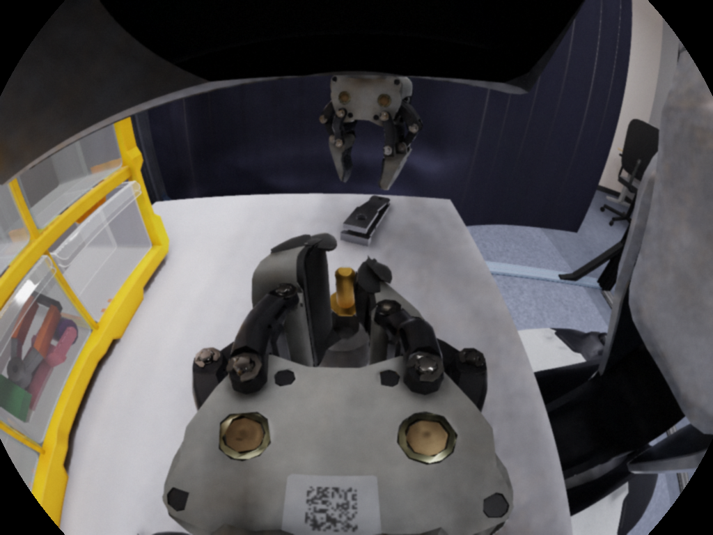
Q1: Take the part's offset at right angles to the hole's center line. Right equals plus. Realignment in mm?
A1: -2.6 mm
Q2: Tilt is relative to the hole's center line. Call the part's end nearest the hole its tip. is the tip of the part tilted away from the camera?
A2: yes
